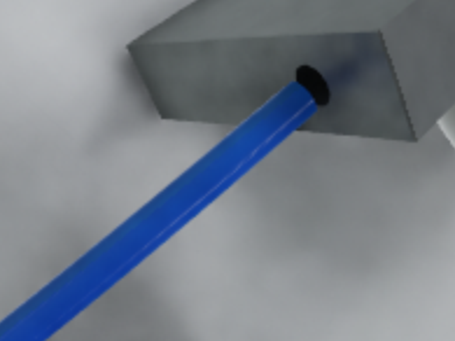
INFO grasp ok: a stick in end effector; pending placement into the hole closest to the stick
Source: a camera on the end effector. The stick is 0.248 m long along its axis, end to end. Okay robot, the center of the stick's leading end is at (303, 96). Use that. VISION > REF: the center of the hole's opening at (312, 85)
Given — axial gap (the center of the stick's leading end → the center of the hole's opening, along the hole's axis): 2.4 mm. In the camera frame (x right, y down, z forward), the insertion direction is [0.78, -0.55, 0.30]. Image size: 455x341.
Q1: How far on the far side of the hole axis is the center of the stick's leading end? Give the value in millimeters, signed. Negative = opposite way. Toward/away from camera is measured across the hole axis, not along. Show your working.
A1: Leading end at (303, 96), hole at (312, 85)
Gap along the axis ≈ 2.4 mm
Pushed straight in, it lands at (310, 91)
Its miss has a component of 5.2 px away from the camera
Scale that way ≈ 2.95 px/mm
Offset = 5.2 / 2.95 = 1.8 mm
=> 1.8

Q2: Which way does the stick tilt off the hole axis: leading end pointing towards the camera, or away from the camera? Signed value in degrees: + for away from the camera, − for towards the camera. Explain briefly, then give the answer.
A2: If it were straight, the stick would be seen about 53° from end-on
It's seen about 63° from end-on
Its rear end leans 63 - 53 = 10° away from the camera, so its leading end points towards the camera
=> -10

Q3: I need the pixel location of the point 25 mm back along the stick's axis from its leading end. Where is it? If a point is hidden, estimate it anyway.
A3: (214, 171)

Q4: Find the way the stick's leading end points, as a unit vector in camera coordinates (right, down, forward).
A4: [0.78, -0.61, 0.13]

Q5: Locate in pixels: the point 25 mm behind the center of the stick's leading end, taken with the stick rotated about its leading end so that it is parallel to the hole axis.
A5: (219, 163)

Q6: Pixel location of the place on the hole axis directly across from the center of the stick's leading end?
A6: (305, 91)
